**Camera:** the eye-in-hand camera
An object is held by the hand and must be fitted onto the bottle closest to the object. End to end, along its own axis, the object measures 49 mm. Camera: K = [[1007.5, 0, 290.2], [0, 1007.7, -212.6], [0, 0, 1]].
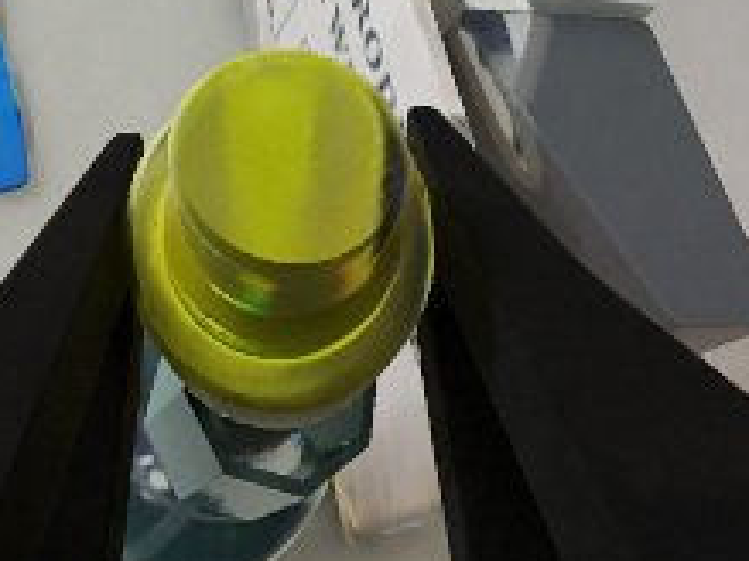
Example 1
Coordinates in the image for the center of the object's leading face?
[274, 273]

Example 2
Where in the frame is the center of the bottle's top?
[285, 372]

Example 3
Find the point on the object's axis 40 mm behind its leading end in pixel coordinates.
[285, 186]

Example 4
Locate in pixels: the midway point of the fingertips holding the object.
[275, 165]

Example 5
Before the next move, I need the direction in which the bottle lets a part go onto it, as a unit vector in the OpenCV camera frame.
[-0.30, 0.63, 0.72]

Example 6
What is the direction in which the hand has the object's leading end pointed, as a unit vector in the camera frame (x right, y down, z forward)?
[-0.03, 0.56, 0.83]

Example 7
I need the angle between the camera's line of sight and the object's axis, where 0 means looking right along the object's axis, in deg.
8.7°

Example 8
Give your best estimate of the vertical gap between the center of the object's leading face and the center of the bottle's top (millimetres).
11 mm

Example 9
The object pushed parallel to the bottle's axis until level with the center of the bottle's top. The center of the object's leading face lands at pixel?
[247, 299]

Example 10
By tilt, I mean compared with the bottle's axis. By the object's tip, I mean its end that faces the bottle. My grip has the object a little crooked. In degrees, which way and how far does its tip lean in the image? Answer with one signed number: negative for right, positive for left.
-15.2°

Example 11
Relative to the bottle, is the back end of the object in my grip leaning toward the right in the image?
No

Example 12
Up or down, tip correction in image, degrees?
Down 7.0°

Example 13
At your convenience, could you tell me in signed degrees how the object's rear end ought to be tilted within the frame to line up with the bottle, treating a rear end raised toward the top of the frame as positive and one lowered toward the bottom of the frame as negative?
+7.0°

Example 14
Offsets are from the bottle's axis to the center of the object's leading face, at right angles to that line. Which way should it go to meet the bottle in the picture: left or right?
Right

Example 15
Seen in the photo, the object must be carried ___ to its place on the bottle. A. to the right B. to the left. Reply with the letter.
A

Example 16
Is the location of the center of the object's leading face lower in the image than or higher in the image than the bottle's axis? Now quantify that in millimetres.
Higher, 7 mm
